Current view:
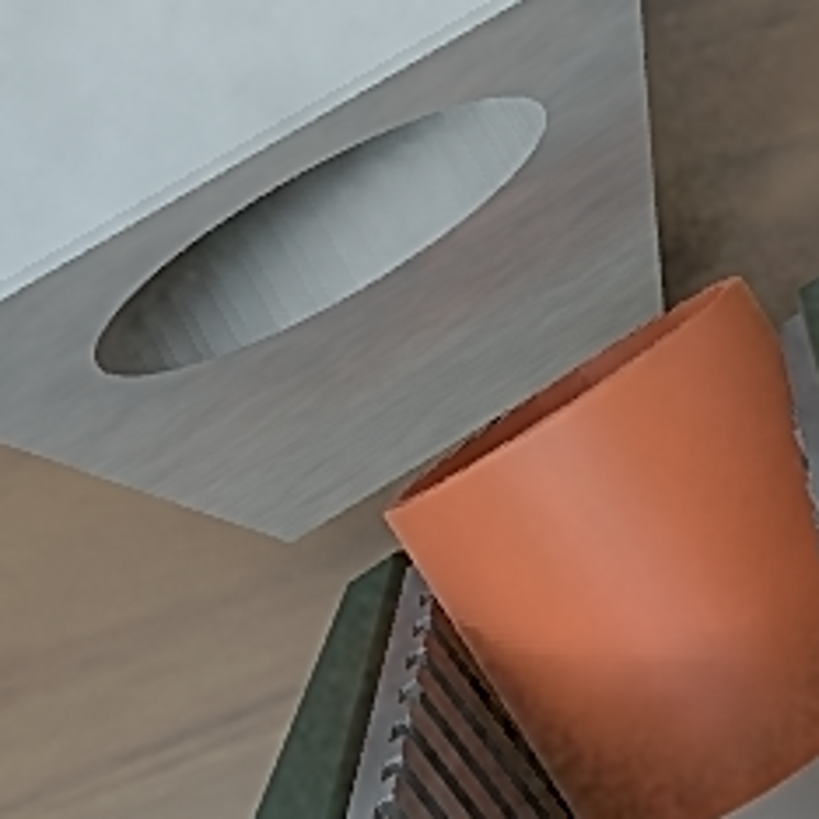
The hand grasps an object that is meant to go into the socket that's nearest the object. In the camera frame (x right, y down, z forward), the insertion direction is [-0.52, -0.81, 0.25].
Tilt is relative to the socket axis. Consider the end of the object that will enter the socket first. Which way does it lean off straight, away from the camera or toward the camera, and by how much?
Toward the camera, 12°
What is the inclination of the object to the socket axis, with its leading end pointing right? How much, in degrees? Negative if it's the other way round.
-2
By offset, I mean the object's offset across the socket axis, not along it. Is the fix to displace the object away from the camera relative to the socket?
No
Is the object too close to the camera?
No.
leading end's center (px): (562, 390)
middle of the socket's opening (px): (329, 240)
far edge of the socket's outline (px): (364, 286)
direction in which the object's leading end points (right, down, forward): [-0.54, -0.84, 0.05]
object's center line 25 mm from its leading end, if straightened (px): (768, 737)
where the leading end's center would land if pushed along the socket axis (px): (477, 248)
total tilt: 12 deg
